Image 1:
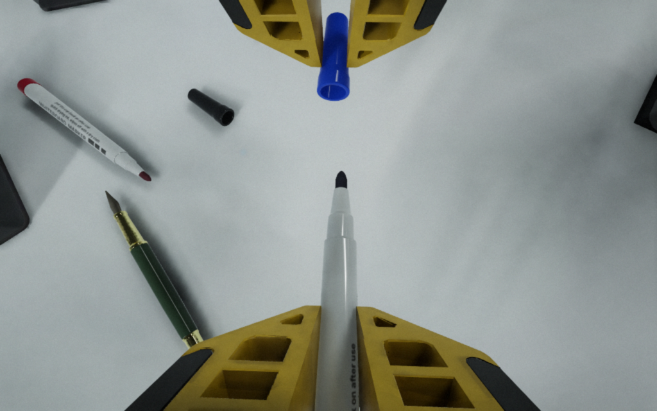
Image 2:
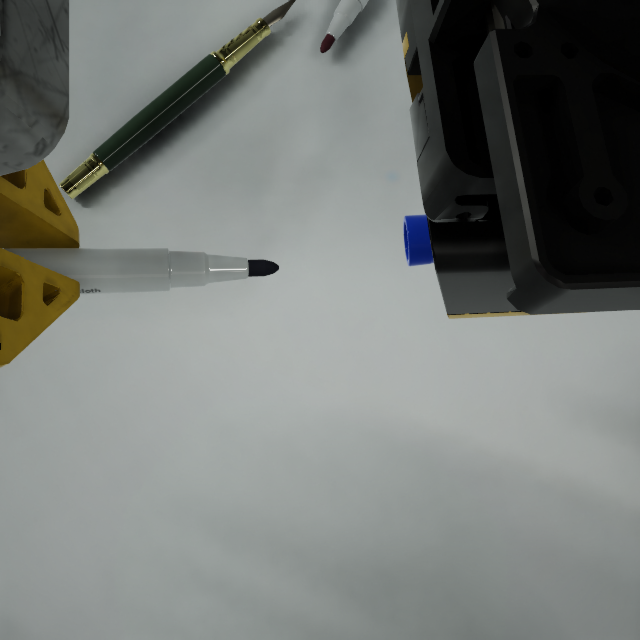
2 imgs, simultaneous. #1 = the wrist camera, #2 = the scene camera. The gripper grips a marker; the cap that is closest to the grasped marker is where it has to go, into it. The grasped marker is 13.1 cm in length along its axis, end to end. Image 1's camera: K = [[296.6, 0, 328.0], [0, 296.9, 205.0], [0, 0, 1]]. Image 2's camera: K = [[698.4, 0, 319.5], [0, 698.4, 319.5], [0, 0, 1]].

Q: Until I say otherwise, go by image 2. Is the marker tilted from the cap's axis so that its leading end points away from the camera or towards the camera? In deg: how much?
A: away, 15.3°

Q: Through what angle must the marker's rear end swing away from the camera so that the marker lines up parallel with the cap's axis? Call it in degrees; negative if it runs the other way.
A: 15.3

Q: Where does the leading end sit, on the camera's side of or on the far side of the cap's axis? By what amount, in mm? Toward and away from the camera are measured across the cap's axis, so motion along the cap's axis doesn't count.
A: camera's side, 4.2 mm
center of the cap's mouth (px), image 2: (406, 241)
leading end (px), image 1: (341, 171)
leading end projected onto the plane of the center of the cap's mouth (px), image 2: (408, 255)
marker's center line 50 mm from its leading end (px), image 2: (85, 271)
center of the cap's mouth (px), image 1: (333, 92)
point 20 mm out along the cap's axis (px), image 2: (333, 248)
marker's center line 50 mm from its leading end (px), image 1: (338, 305)

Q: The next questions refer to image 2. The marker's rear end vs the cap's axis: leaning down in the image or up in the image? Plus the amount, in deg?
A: up, 4.4°

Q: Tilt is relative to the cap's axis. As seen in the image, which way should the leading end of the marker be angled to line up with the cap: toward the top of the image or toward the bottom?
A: top
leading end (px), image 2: (278, 267)
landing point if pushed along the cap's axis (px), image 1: (345, 89)
